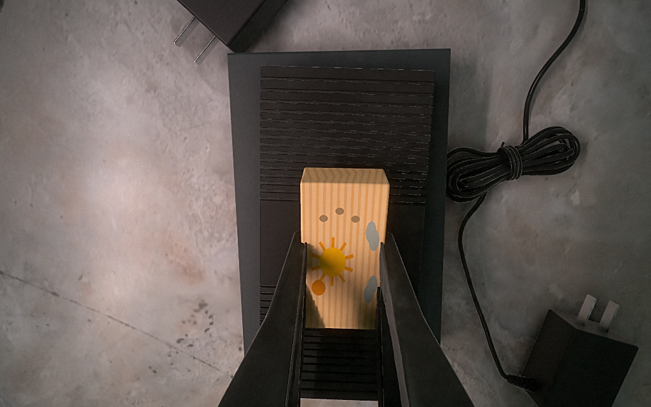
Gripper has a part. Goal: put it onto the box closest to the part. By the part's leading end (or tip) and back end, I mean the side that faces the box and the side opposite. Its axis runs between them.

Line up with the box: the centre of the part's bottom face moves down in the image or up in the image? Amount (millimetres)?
4.9 mm down
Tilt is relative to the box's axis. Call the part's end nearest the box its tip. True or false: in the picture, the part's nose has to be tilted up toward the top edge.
False
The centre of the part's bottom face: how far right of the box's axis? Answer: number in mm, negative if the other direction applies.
+0.1
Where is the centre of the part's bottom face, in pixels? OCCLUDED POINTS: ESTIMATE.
[341, 239]
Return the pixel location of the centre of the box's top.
[340, 246]
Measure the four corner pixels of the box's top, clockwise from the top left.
[259, 64], [437, 69], [411, 403], [258, 397]
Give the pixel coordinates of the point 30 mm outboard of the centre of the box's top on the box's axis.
[342, 270]
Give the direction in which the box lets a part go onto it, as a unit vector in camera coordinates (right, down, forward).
[0.02, -0.16, 0.99]
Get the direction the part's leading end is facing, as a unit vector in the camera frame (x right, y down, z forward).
[0.03, -0.39, 0.92]
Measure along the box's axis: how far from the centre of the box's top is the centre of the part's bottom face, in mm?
8.1 mm
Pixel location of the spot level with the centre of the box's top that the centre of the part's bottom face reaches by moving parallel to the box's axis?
[341, 234]
